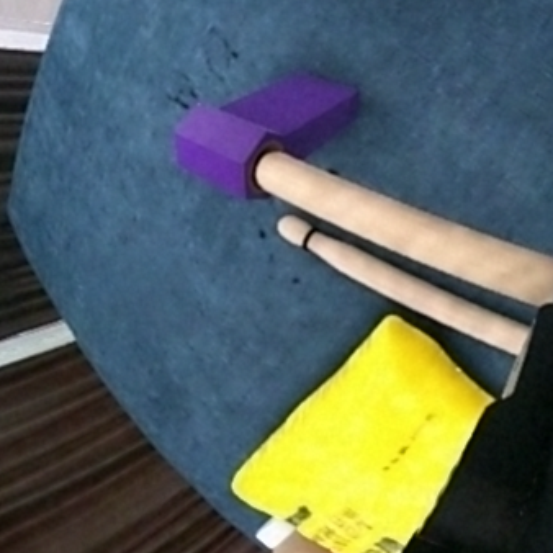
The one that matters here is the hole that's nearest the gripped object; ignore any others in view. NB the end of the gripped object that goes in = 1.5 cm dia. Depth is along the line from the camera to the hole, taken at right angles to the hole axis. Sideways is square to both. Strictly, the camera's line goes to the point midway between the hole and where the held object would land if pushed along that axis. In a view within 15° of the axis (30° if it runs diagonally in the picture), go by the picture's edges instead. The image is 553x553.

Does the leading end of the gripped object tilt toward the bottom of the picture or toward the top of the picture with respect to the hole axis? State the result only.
Up

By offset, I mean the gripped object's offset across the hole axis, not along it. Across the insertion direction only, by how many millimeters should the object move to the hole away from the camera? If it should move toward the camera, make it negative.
+4.1 mm

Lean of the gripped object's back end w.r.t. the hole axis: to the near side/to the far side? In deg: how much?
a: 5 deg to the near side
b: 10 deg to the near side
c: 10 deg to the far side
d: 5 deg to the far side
a

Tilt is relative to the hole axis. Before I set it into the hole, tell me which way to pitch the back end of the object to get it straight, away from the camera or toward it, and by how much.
Away from the camera by 5°
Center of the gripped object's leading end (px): [264, 167]
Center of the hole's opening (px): [267, 167]
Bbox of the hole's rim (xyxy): [251, 143, 282, 190]
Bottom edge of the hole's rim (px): [257, 189]
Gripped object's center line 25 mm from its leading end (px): [317, 191]
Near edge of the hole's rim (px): [254, 161]
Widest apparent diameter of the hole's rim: 49 px
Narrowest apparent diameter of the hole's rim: 27 px
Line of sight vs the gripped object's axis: 52 deg
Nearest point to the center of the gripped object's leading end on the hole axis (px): [270, 168]
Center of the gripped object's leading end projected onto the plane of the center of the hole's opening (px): [261, 165]
